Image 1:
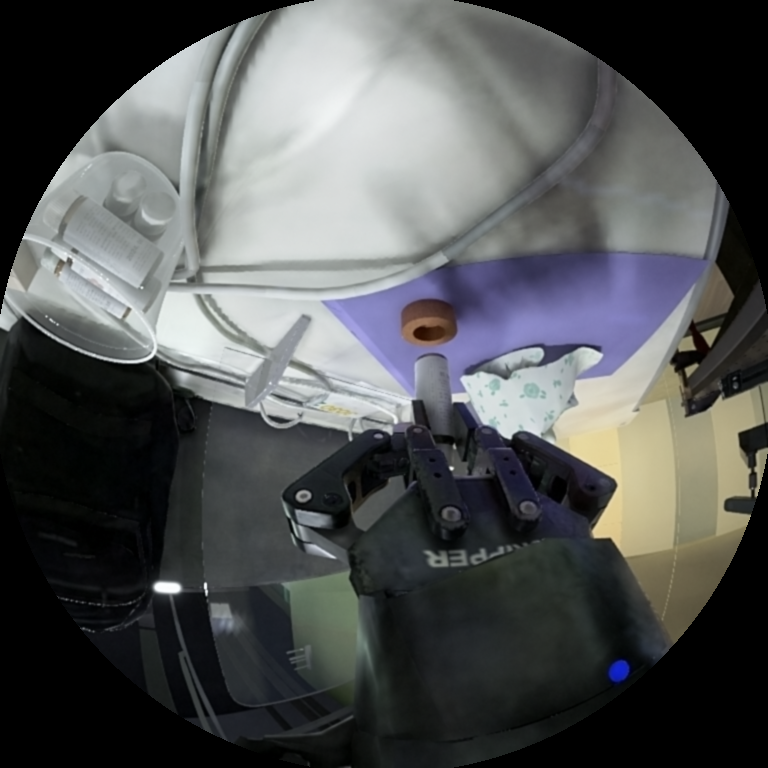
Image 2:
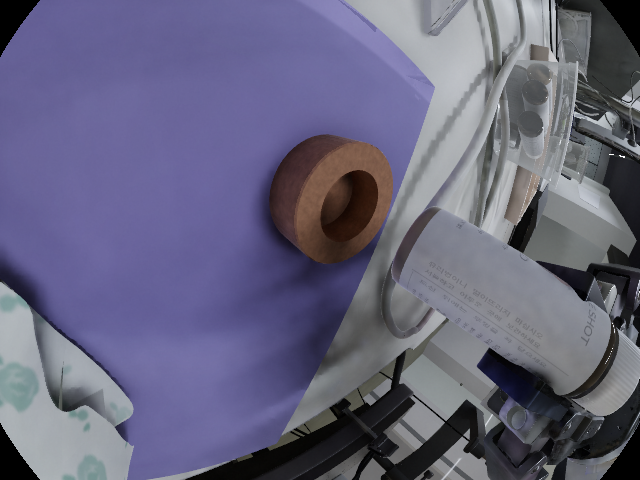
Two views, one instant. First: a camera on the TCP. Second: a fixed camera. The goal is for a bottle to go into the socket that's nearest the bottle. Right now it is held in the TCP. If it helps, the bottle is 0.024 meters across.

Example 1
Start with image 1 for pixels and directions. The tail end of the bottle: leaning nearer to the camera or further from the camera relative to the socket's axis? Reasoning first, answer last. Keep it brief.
If it were straight, the bottle would be seen about 65° from end-on
It's seen about 56° from end-on
Its tail end leans 65 - 56 = 9° nearer to the camera, so its leading end points further from the camera
=> nearer
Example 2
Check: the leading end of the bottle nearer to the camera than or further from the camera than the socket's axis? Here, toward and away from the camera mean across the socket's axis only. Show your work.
Image 1: leading end at (431, 361), socket at (429, 333)
Image 2: leading end at (413, 242), socket at (351, 207)
Let g be the gap along the axis, d the offset away from image 1's camera, and s the offset to the right in image 1
s ≈ 0.2 mm
In image 1 it looks 19.7 mm out along the axis: 0.86 g + 0.51 d = 19.7
In image 2 it looks 19.6 mm out along the axis: 0.76 g - 0.65 d + 0.01 s = 19.6
Solving: g = 24.1 mm, d = -2.0 mm
=> nearer
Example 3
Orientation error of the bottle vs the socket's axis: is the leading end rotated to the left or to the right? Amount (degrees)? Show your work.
Leading end at (431, 361)
50 mm back along its center line: (435, 428)
If it were straight, that would be at (434, 431)
The difference has a component of 0.9 px to the right
At about 1.56 px/mm, that's 0.9 / 1.56 = 0.6 mm
Its tail end leans asin(0.6 / 50) = 1° that way, so its leading end points to the left
=> left, 1°
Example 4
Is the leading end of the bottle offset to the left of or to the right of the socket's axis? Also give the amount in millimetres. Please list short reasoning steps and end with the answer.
Leading end at (431, 361), socket at (429, 333)
Gap along the axis ≈ 24.1 mm
Pushed straight in, it lands at (429, 331)
Its miss has a component of 0.3 px to the right
Scale that way ≈ 1.33 px/mm
Offset = 0.3 / 1.33 = 0.2 mm
=> right, 0.2 mm
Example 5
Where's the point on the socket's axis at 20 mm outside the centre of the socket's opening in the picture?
(430, 357)
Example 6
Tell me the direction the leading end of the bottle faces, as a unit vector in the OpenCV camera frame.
[0.03, -0.88, 0.48]
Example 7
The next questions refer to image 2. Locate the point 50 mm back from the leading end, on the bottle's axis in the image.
(561, 338)
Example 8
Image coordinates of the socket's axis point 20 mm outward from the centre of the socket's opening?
(399, 233)
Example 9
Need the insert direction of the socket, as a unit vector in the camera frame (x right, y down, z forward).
[-0.59, -0.44, 0.68]
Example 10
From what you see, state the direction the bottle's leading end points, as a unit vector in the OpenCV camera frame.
[-0.68, -0.48, 0.56]
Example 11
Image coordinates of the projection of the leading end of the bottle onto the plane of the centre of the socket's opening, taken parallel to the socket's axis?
(355, 209)
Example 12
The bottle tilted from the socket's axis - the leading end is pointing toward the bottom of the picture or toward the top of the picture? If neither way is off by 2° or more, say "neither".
neither
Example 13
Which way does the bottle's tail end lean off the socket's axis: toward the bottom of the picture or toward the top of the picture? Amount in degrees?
down, 1°
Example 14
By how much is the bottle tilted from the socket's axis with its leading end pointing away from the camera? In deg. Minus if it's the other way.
-9
